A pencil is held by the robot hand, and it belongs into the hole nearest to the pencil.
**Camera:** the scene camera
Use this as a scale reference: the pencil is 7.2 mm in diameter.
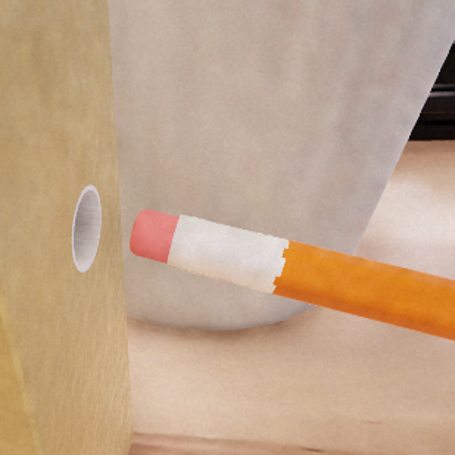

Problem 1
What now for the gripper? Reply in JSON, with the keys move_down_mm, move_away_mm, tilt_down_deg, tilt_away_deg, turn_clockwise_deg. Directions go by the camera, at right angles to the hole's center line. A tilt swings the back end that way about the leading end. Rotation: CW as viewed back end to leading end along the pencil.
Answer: {"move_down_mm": 0.5, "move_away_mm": -0.1, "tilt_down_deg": -8, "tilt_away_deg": -8, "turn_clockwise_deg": 0}
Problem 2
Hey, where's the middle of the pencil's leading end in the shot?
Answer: [133, 230]
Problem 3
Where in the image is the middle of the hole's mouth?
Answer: [87, 229]
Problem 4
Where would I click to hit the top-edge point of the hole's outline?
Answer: [91, 189]
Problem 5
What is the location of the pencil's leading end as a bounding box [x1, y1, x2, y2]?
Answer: [127, 207, 140, 253]
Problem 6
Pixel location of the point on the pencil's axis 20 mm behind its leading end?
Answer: [283, 267]
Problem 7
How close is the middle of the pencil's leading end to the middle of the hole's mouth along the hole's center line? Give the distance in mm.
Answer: 6.5 mm
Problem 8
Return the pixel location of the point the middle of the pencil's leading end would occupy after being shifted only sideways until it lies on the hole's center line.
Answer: [133, 234]
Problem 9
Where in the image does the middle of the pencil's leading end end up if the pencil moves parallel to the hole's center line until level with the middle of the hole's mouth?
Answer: [88, 225]
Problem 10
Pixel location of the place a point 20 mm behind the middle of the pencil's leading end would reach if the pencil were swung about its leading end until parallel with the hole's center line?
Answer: [289, 247]
